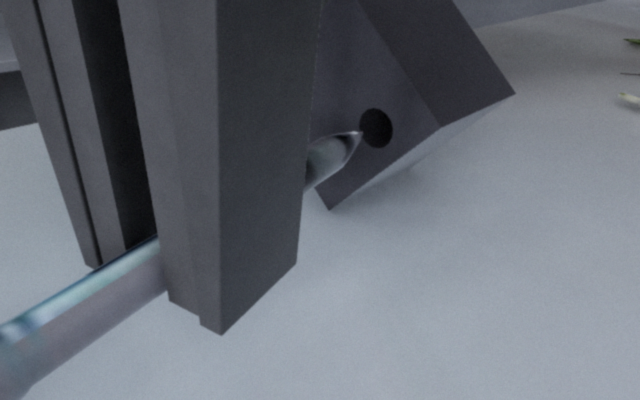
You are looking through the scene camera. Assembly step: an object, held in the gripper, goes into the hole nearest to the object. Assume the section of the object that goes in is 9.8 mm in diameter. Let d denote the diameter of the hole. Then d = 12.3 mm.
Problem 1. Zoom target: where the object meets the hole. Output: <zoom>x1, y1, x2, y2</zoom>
<zoom>300, 40, 450, 190</zoom>
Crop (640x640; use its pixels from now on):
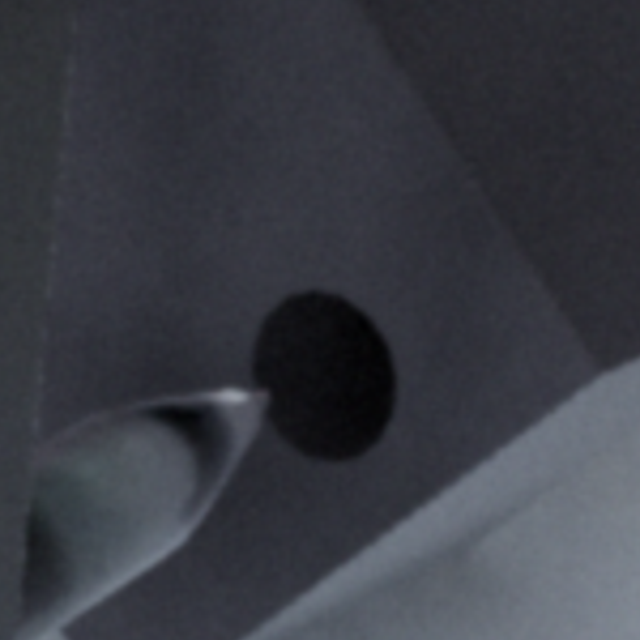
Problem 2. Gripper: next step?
Swing the object's rear end 6° up in the image and 8° farther from the camera, pivoting on its leading end. Then guide it straight in.
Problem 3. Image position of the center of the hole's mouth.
(322, 377)
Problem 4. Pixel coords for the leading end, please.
(264, 397)
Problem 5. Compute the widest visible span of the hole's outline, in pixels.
175 px
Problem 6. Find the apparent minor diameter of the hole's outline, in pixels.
138 px
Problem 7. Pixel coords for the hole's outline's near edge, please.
(390, 351)
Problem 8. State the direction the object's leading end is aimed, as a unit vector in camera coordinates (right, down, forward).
[0.51, -0.39, 0.76]
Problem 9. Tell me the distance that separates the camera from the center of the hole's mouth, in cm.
16.0 cm
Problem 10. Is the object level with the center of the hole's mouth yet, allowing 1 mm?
No
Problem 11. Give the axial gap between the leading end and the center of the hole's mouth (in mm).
7 mm
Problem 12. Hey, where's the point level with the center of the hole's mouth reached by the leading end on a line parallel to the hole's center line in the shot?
(325, 374)
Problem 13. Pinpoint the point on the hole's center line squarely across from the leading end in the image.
(261, 401)
